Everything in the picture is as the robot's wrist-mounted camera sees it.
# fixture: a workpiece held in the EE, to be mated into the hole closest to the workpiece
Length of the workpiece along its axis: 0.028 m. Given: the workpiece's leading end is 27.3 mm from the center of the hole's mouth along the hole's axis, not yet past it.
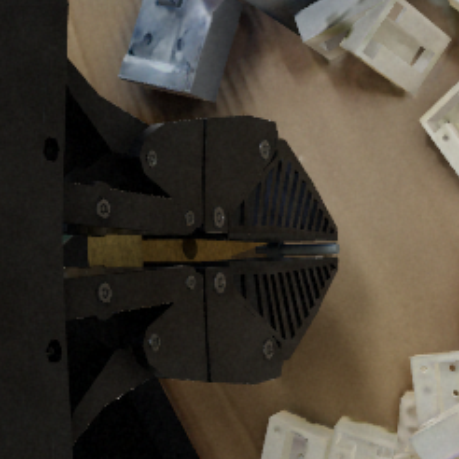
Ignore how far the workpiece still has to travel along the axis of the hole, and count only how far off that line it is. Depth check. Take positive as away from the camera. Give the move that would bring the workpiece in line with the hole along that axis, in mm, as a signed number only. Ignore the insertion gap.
+1.9
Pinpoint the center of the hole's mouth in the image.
(189, 246)
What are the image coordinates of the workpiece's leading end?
(257, 249)
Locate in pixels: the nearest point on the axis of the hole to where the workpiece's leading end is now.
(258, 237)
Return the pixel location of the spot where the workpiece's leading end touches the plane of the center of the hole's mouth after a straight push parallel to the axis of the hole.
(188, 258)
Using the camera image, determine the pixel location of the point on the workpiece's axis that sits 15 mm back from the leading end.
(298, 249)
